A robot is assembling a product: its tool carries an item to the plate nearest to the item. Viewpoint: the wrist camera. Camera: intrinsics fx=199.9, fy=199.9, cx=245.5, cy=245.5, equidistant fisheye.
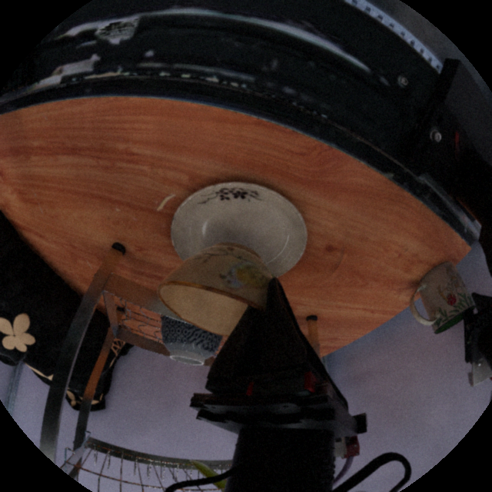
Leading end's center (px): [235, 261]
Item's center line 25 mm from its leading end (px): [228, 282]
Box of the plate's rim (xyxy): [175, 186, 304, 282]
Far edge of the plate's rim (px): [235, 282]
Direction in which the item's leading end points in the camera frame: [0.23, -0.73, 0.64]
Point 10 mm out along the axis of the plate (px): [238, 251]
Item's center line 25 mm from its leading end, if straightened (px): [233, 281]
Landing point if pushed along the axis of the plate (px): [237, 245]
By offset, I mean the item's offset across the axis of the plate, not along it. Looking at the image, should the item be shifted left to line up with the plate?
No
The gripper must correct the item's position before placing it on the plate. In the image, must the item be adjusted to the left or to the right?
To the right
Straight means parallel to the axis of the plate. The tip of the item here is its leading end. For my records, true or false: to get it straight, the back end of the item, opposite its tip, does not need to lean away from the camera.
True
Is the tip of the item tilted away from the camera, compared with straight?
No
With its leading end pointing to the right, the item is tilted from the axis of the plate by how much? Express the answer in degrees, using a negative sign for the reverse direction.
10
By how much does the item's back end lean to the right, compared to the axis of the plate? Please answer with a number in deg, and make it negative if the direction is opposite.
-10
